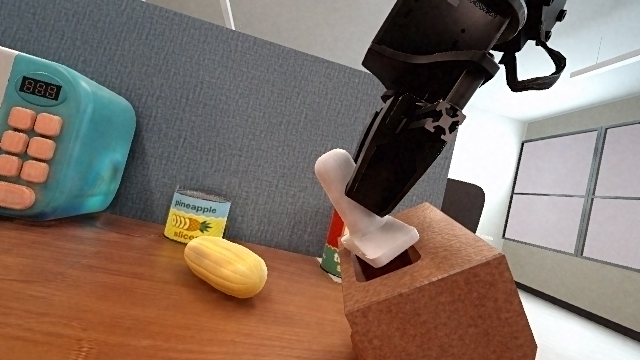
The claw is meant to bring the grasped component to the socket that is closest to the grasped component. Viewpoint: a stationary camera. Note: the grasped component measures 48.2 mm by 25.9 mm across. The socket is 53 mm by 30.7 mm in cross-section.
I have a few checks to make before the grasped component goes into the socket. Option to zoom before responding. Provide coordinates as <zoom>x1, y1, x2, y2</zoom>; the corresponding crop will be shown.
<zoom>270, 150, 480, 360</zoom>
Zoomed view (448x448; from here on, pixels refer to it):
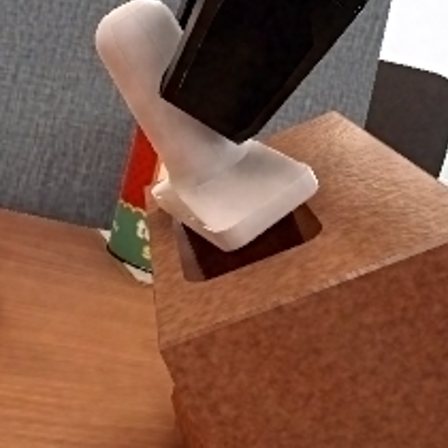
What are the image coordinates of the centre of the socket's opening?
(232, 209)
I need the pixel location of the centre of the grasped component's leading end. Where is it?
(230, 197)
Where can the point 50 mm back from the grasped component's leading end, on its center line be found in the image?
(127, 20)
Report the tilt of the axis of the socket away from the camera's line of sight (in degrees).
65.3 degrees
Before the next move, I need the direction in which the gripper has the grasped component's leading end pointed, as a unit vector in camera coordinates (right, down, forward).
[0.50, 0.86, 0.11]
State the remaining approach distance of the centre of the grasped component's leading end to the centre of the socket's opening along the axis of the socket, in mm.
2.7 mm
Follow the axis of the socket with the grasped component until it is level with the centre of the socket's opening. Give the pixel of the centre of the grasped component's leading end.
(234, 207)
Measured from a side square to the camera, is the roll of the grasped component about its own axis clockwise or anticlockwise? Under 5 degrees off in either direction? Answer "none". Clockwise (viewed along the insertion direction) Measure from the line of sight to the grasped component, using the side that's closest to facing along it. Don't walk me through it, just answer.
anticlockwise
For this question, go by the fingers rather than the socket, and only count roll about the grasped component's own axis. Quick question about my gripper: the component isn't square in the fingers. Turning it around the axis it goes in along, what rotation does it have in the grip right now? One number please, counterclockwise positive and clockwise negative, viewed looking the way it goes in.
16.2°
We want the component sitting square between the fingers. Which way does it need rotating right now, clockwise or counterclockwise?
It needs rotating clockwise, by 16.2°.
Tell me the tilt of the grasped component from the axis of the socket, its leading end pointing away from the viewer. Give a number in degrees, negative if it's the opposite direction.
-1.0
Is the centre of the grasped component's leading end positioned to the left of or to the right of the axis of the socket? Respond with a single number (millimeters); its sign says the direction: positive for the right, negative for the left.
0.4
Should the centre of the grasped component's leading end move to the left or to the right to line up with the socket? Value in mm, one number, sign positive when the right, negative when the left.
-0.4
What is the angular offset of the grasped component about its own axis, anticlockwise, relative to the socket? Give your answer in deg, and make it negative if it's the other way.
17.9
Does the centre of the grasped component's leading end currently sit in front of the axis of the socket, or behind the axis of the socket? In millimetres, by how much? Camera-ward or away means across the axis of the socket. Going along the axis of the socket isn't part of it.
behind, 0.6 mm
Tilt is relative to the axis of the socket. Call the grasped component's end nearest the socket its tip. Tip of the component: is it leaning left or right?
Right.
